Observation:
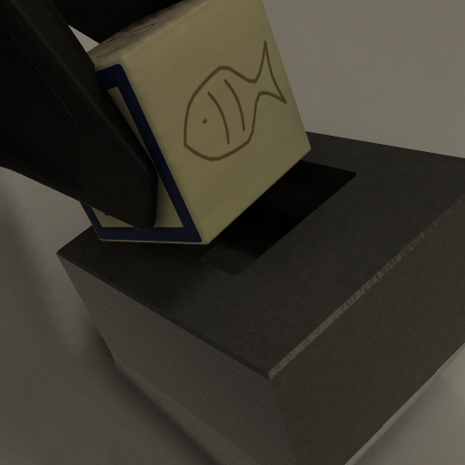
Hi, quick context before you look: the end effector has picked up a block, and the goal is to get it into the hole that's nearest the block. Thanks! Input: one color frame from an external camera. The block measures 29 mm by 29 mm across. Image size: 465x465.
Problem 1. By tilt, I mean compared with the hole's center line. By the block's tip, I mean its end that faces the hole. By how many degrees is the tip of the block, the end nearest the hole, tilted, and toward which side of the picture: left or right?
5° to the right
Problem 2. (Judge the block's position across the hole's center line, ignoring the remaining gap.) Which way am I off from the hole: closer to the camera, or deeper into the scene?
Closer to the camera.
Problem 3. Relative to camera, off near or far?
Near
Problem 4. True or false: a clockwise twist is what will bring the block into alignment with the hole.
True
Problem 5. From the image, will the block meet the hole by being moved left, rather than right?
No
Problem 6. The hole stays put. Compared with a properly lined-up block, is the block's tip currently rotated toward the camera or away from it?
The tip is rotated 10° toward the camera.
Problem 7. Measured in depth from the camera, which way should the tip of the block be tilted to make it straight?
Away from the camera
